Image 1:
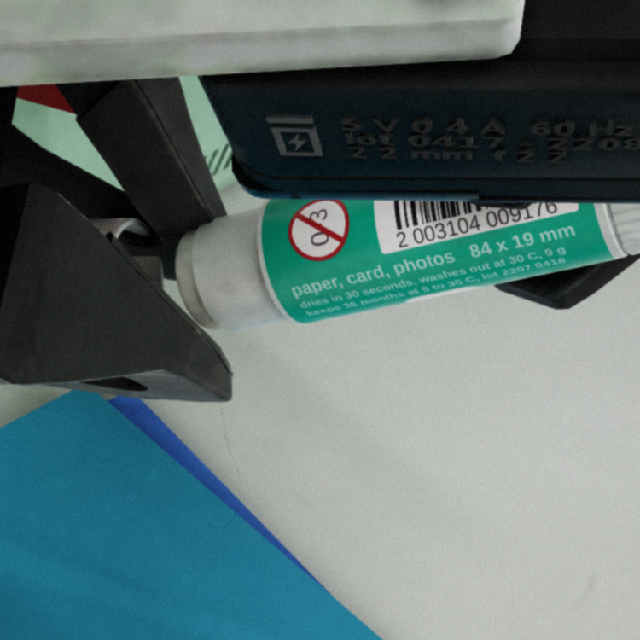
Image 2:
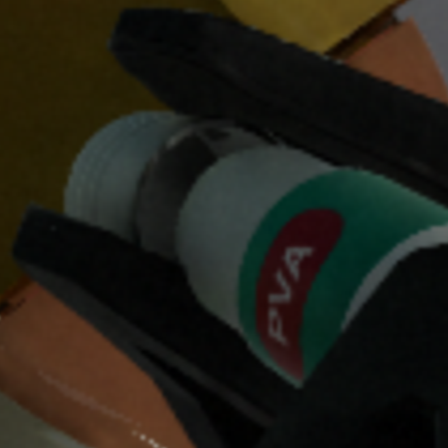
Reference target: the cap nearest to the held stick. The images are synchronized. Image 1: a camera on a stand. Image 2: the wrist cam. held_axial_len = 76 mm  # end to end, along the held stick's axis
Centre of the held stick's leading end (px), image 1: (200, 281)
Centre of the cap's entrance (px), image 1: (136, 282)
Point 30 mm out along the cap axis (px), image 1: (320, 282)
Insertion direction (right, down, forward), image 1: [-0.96, -0.03, 0.26]
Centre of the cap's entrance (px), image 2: (221, 216)
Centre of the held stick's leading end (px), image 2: (246, 225)
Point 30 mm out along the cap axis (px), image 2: (359, 242)
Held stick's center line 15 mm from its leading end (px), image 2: (327, 272)
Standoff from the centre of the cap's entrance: 10.0 mm
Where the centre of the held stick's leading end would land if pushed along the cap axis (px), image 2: (205, 217)
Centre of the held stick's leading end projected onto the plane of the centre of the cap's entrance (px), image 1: (141, 281)

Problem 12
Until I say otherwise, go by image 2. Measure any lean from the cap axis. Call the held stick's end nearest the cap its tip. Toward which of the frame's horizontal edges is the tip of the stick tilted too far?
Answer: Toward the top edge

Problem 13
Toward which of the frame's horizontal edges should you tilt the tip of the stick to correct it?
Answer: Toward the bottom edge

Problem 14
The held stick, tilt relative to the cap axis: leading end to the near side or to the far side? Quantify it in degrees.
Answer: Near side, 7°

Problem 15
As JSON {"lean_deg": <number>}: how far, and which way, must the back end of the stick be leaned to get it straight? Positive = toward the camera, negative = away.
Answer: {"lean_deg": 7}

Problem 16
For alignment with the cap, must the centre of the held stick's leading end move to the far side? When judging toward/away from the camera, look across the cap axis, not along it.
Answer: Yes

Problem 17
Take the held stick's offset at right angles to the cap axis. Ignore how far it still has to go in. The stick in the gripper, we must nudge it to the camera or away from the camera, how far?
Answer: Away from the camera, 1.7 mm.

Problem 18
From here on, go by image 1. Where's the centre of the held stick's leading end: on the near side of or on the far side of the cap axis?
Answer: Far side
